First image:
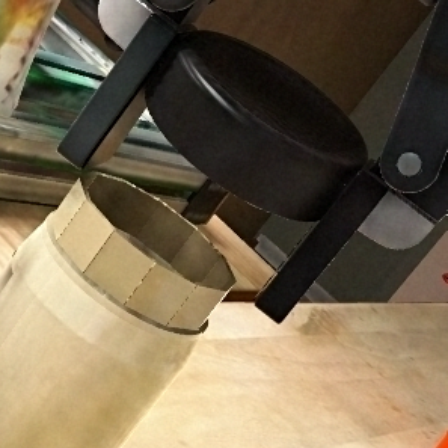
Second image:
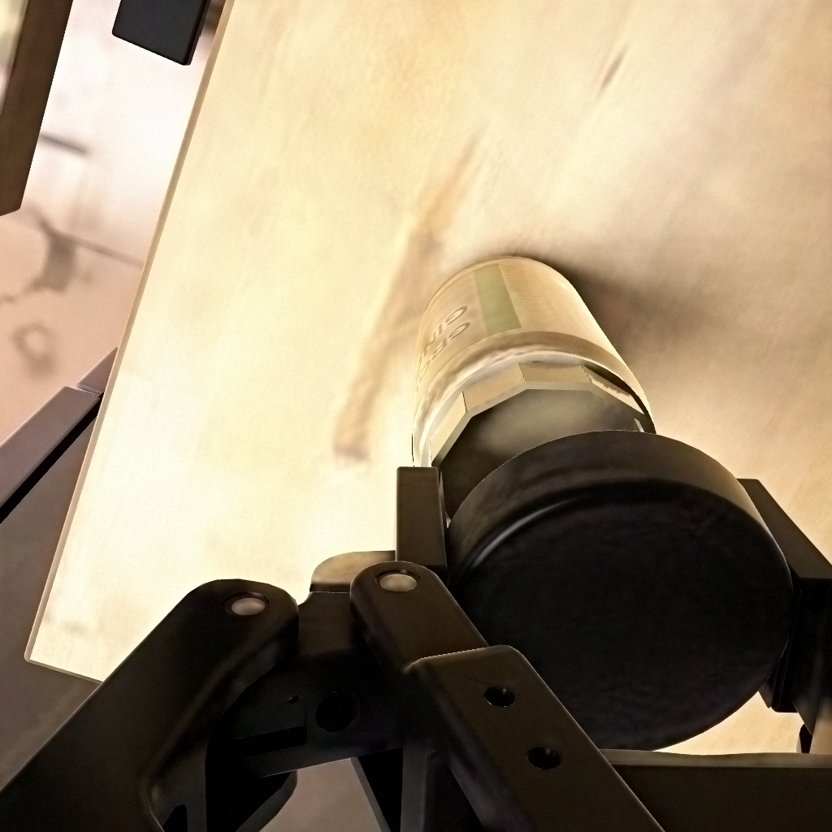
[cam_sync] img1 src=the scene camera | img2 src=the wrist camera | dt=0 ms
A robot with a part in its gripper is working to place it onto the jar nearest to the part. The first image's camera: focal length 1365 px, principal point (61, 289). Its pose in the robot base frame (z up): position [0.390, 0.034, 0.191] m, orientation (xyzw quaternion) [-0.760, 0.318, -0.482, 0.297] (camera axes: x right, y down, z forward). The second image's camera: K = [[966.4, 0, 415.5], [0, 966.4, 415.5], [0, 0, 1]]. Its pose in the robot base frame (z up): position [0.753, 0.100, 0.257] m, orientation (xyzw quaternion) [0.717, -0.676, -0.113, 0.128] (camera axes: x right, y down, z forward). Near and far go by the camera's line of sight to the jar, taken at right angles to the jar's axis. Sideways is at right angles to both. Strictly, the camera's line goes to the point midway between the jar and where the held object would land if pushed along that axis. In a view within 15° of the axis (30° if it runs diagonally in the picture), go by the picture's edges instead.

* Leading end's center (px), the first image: (237, 150)
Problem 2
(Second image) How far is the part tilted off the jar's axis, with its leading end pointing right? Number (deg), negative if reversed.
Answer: 3
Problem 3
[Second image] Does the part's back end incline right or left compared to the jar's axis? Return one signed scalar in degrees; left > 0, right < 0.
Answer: 3
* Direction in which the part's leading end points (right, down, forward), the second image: [-0.01, -0.45, 0.89]
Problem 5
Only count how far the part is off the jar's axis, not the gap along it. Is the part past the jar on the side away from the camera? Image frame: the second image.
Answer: Yes
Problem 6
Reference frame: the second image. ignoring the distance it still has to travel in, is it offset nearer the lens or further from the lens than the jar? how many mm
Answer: further from the lens, 2 mm
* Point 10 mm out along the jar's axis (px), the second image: (557, 521)
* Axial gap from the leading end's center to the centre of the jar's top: 25 mm
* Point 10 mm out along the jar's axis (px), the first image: (183, 194)
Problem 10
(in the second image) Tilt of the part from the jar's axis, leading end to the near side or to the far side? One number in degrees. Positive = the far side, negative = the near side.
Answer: -7
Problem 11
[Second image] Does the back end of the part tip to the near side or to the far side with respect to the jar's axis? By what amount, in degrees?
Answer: Far side, 7°
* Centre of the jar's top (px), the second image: (548, 496)
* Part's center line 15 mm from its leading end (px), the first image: (277, 96)
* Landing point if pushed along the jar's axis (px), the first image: (171, 240)
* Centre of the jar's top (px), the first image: (158, 229)
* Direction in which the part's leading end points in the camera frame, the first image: [-0.50, 0.73, 0.47]
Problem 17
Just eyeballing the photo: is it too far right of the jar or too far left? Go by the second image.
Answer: It's too far right.
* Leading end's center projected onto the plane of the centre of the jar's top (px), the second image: (570, 498)
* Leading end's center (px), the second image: (598, 569)
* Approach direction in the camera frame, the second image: [-0.01, -0.34, 0.94]
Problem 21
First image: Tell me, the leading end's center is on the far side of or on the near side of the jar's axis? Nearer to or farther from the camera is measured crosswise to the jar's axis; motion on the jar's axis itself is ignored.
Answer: Near side
